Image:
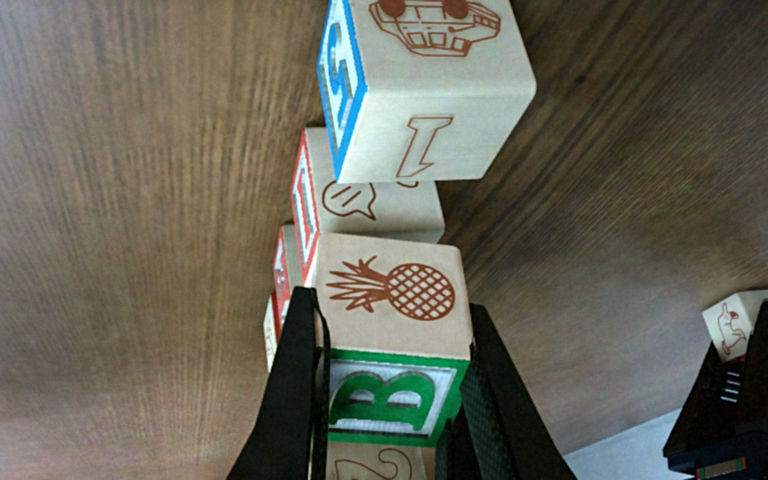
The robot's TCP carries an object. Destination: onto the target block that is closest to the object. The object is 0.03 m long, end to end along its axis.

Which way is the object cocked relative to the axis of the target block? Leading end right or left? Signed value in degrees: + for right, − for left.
6
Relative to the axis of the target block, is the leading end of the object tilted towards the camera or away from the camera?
Away
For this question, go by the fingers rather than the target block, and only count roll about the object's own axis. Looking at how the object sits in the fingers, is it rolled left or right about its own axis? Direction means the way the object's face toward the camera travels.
Left
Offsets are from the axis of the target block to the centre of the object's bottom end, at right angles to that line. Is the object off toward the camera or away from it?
toward
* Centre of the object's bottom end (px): (379, 287)
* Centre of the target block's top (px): (371, 261)
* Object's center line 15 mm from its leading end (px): (381, 340)
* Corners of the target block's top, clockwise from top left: (319, 236), (448, 229), (414, 281), (302, 290)
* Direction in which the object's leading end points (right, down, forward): [-0.03, -0.68, 0.74]
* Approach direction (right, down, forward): [-0.17, -0.89, 0.42]
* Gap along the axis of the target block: 12 mm
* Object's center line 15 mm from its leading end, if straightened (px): (391, 352)
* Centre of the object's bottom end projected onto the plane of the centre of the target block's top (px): (370, 240)
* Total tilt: 23°
